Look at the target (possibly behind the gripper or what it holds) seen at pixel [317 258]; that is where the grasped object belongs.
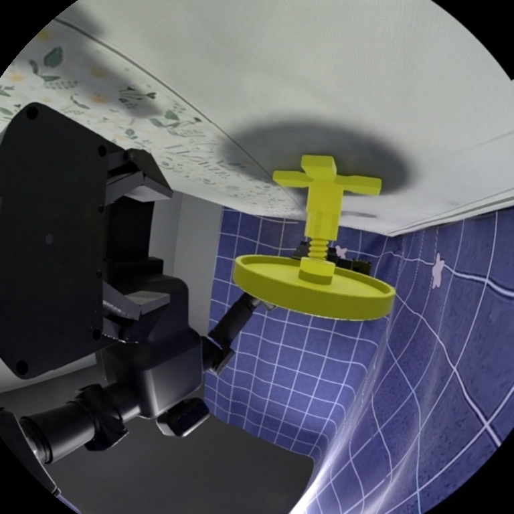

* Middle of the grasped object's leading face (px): [318, 260]
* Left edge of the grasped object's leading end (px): [301, 257]
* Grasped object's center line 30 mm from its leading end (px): [313, 285]
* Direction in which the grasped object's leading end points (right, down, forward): [0.16, -0.98, -0.13]
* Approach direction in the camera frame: [0.14, -0.98, -0.10]
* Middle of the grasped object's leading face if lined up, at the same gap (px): [317, 260]
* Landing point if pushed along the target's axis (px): [318, 258]
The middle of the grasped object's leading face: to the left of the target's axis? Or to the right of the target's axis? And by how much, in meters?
Right, 0.002 m
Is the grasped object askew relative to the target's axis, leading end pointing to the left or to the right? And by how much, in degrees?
Right, 1.5°
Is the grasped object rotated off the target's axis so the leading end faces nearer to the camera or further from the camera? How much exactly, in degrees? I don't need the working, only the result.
Nearer, 1.2°
